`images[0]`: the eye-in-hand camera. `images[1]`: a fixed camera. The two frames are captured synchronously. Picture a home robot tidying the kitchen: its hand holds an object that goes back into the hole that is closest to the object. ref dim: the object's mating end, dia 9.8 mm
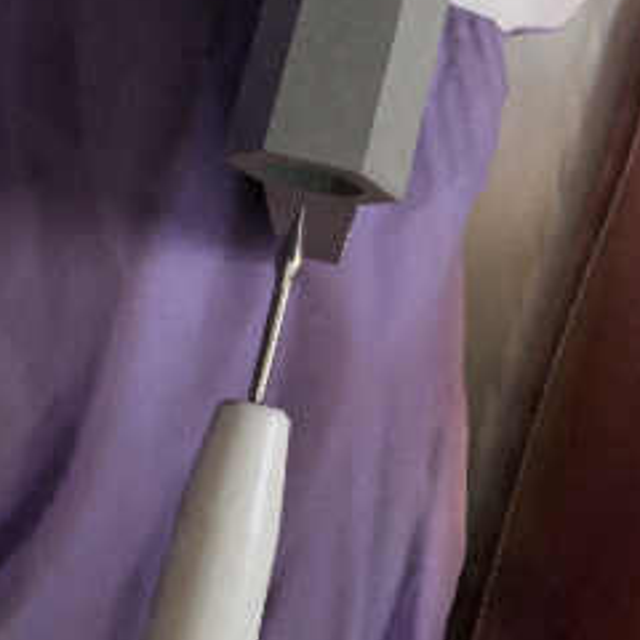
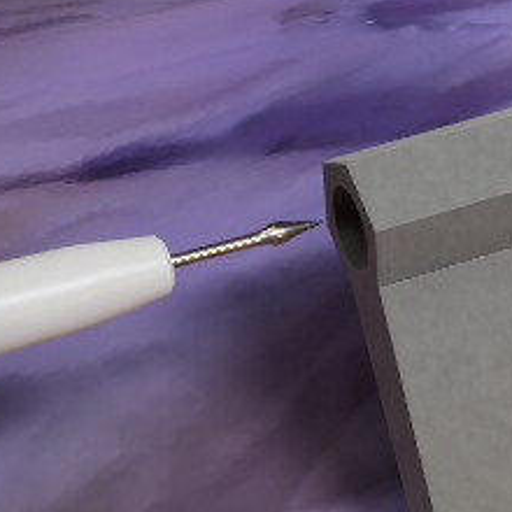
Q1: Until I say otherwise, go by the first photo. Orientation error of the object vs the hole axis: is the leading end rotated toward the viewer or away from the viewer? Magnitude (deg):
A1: Away, 1°

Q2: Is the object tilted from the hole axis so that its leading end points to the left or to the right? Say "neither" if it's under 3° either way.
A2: neither

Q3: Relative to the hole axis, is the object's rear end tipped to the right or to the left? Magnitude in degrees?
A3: Right, 1°

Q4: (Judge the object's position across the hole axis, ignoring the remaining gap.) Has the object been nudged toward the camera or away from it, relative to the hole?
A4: Toward it
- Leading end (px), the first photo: (302, 205)
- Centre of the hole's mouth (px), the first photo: (311, 180)
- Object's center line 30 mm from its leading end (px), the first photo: (228, 521)
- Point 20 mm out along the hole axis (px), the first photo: (260, 379)
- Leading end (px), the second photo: (322, 221)
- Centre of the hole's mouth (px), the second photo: (350, 228)
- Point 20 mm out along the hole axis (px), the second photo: (190, 275)
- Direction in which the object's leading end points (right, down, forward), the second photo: [0.92, -0.26, 0.28]
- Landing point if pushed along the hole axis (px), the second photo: (346, 214)
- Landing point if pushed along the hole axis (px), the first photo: (309, 176)

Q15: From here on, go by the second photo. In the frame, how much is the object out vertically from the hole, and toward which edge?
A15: 1.7 mm, toward the top edge
